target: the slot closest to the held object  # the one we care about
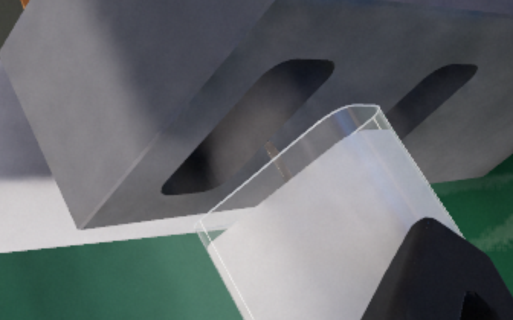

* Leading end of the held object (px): (267, 143)
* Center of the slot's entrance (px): (244, 131)
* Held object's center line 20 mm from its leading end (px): (320, 232)
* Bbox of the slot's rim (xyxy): [161, 59, 334, 195]
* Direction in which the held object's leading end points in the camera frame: [-0.45, -0.83, 0.34]
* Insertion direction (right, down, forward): [-0.42, -0.81, 0.41]
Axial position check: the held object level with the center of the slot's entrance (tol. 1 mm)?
No
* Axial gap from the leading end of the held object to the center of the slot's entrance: 5.0 mm
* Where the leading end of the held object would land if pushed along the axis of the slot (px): (255, 122)
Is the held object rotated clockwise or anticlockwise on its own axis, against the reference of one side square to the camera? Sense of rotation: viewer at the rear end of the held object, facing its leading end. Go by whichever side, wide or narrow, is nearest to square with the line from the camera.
Anticlockwise
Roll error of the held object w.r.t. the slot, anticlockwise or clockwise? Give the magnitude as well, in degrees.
7 degrees clockwise
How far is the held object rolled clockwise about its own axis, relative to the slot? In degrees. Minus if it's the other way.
7
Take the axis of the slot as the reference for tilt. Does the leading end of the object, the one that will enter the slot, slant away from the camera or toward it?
toward
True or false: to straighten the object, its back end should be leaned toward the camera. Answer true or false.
true
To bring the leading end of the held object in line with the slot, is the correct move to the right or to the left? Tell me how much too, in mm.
2.7 mm left
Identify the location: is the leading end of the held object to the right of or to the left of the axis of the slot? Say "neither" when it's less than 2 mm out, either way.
Right
